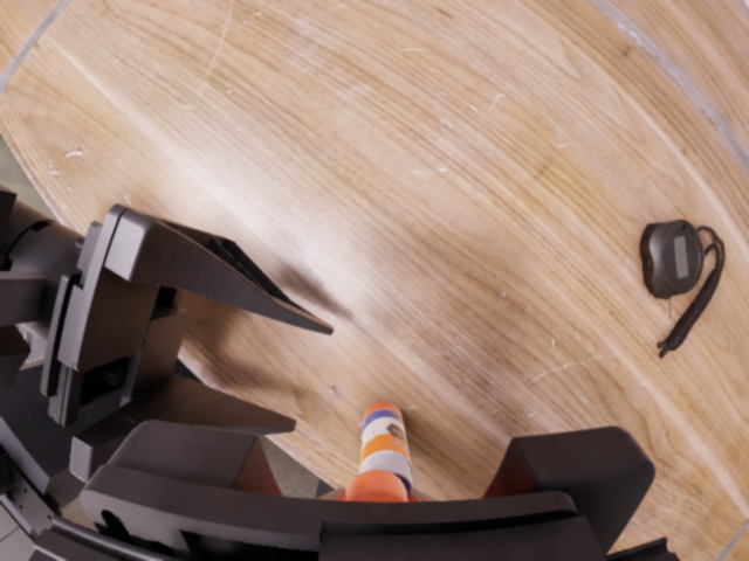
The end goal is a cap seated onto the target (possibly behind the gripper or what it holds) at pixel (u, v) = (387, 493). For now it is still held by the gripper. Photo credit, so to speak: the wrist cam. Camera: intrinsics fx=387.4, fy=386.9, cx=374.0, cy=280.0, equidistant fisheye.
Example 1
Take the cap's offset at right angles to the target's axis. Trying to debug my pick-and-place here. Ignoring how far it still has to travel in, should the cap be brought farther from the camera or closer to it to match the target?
Farther
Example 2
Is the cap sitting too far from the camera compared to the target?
No
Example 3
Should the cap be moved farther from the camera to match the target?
Yes
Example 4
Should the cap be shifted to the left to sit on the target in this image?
No
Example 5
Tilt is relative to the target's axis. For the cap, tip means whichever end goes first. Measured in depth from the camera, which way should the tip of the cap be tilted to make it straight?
Toward the camera
